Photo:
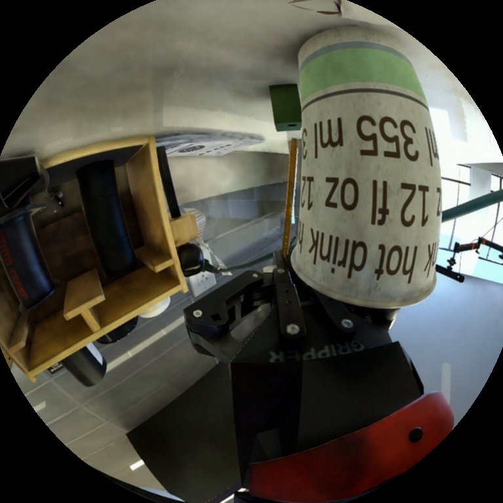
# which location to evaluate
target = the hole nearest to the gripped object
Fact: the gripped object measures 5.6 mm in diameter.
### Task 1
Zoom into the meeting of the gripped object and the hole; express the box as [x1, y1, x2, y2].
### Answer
[240, 90, 340, 190]
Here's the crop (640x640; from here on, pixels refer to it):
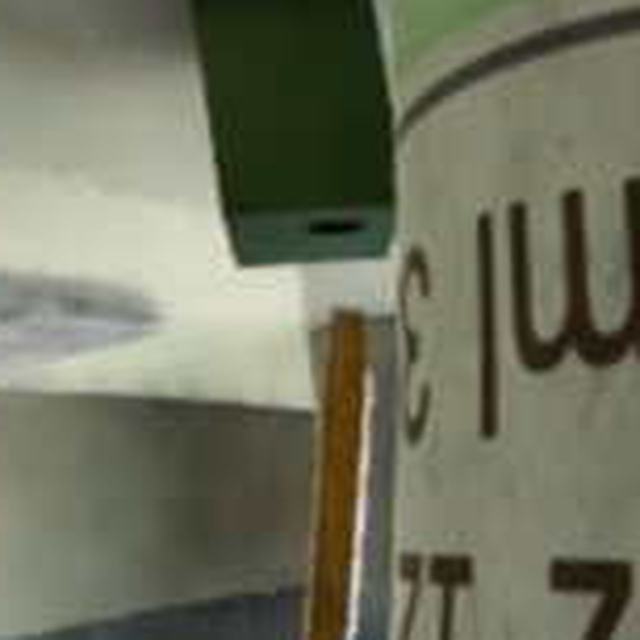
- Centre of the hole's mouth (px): [334, 227]
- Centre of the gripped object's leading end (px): [348, 308]
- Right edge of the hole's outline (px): [364, 225]
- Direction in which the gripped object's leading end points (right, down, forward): [0.02, -0.88, -0.47]
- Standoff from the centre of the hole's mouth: 9.9 mm
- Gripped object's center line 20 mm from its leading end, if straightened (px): [366, 476]
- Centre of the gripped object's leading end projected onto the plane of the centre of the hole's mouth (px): [338, 228]
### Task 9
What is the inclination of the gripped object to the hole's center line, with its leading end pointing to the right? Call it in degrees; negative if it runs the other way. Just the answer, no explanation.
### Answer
9
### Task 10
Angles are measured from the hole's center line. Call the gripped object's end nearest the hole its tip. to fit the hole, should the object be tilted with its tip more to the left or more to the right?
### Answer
left
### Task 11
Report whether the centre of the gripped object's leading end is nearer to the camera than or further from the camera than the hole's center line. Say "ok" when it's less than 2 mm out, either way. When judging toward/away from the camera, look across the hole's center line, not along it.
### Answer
ok
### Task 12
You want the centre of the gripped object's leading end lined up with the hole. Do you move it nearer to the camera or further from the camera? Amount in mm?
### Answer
Nearer, 0.5 mm
